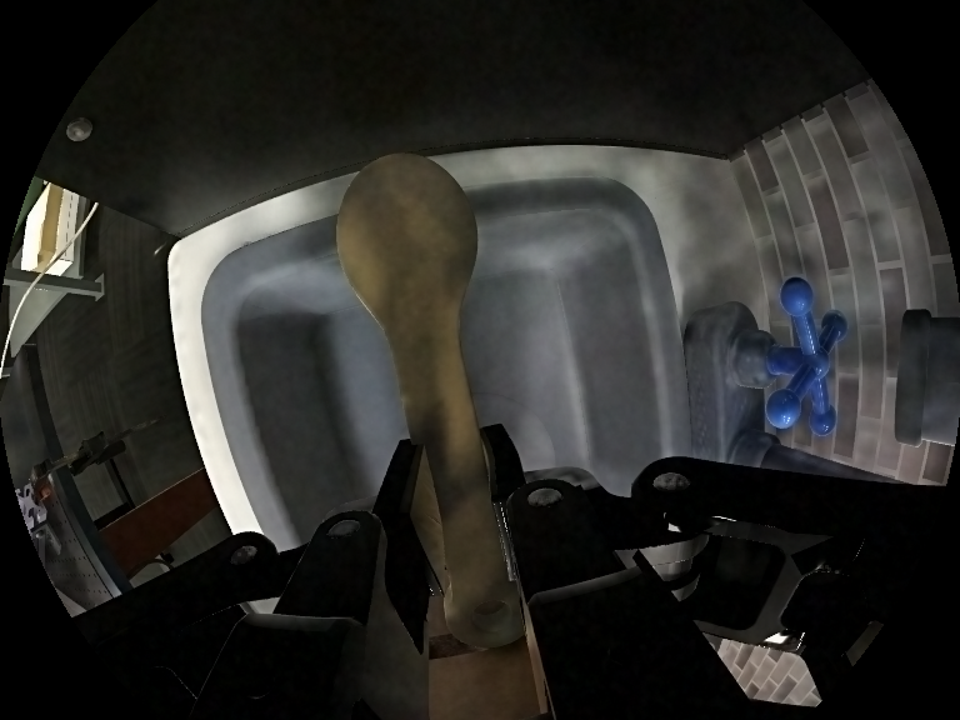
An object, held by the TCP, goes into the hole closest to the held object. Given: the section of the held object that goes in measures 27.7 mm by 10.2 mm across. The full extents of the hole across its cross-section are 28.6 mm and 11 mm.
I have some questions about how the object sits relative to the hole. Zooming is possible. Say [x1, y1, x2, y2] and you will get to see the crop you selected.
[290, 320, 680, 710]
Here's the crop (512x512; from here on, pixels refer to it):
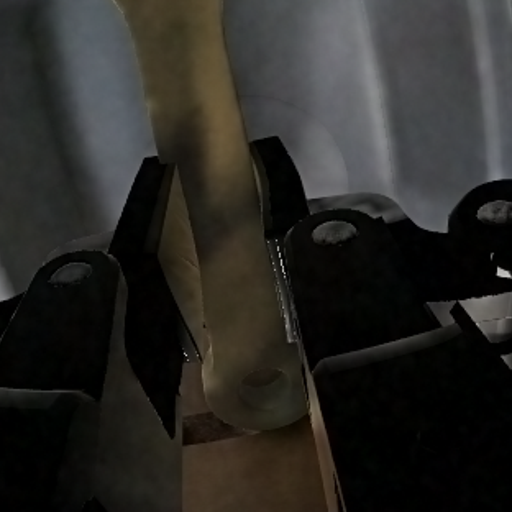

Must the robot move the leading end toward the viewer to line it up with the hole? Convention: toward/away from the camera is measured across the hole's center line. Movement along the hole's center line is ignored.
No
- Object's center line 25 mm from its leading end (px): (254, 344)
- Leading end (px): (274, 417)

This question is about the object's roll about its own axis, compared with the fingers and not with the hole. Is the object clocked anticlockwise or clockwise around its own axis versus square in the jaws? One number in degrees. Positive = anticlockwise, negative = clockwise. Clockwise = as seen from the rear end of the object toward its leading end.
6
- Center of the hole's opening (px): (217, 425)
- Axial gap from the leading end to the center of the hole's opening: 2.1 mm

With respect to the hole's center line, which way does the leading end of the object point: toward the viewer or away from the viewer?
Toward

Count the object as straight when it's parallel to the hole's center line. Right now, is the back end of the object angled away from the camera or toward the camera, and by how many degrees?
Away from the camera, 8 degrees

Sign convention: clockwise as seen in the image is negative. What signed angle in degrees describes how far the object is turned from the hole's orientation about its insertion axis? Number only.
4
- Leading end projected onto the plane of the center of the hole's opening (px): (276, 422)

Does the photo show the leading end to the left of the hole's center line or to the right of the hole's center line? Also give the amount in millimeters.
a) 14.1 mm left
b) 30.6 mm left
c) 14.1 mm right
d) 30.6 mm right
c

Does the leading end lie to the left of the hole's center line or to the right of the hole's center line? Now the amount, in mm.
Right, 14.1 mm

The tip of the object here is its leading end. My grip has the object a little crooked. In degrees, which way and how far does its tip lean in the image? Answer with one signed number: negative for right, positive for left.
3°

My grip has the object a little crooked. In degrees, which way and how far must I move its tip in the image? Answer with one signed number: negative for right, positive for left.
-3°
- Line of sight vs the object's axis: 47°
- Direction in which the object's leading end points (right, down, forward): [0.21, 0.98, -0.07]

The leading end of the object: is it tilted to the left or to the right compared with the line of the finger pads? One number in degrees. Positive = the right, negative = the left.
2
